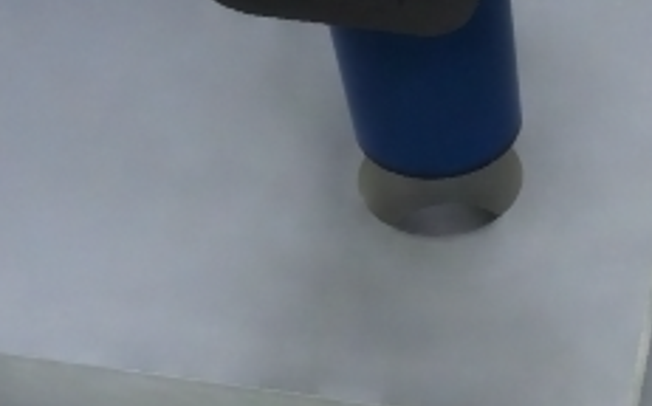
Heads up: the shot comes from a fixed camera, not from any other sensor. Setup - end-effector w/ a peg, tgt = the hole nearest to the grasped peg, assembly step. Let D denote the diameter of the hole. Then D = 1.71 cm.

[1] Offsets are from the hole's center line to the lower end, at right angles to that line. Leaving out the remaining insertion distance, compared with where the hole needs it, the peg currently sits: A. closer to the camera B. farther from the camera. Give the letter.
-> A
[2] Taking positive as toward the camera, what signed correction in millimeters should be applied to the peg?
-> -8.0 mm
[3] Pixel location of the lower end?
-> (439, 124)
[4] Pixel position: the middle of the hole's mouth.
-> (440, 175)
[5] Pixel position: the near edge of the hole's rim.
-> (447, 234)
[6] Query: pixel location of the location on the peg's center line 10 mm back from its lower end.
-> (425, 39)
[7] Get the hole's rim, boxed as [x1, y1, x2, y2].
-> [358, 120, 521, 235]
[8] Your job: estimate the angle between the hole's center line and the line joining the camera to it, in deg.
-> 45°
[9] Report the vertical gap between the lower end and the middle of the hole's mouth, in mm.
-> 14.7 mm
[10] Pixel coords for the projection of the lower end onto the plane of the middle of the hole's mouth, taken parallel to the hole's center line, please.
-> (451, 229)
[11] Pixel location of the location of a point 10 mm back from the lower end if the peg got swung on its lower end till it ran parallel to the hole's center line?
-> (429, 39)
